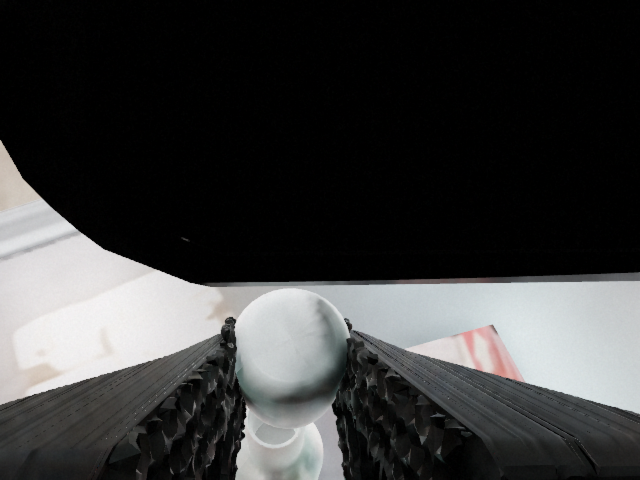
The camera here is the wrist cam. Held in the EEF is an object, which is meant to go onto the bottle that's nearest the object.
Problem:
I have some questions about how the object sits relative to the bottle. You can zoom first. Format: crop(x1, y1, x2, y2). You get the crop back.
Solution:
crop(180, 220, 440, 480)
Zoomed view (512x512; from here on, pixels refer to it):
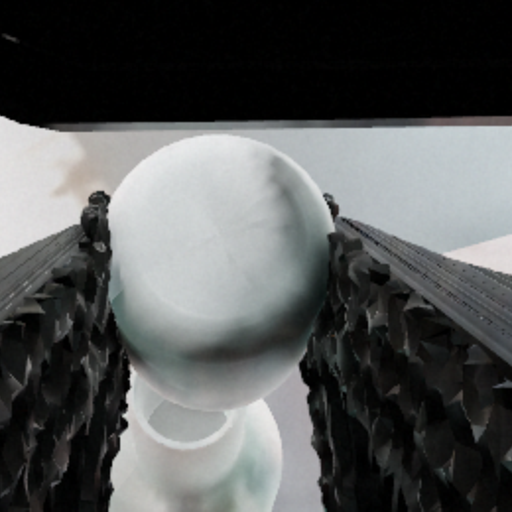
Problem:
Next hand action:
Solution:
Swing the object's rear end 6.3° away from the viewer, pivoting on its lower end. Shift the object 3.4 mm to the left and 2.0 mm away from the viewer. Then push it straight on.
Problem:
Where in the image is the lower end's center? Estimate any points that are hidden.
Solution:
[215, 308]
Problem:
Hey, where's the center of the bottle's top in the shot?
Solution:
[187, 391]
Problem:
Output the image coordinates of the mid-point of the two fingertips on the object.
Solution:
[216, 265]
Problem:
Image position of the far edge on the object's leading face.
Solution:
[217, 215]
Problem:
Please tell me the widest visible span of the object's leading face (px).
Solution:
197 px
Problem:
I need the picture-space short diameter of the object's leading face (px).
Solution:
193 px
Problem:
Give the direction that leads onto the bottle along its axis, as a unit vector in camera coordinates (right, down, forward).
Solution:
[-0.07, 0.59, 0.80]
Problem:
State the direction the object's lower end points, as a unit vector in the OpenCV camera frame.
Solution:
[-0.07, 0.50, 0.86]
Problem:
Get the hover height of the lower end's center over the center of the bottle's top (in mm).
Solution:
39.1 mm
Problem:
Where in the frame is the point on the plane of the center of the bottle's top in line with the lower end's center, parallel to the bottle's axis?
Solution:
[209, 405]
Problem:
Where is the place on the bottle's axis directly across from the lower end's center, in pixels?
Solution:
[187, 292]
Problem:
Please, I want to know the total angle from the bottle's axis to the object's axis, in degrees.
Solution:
6.4°
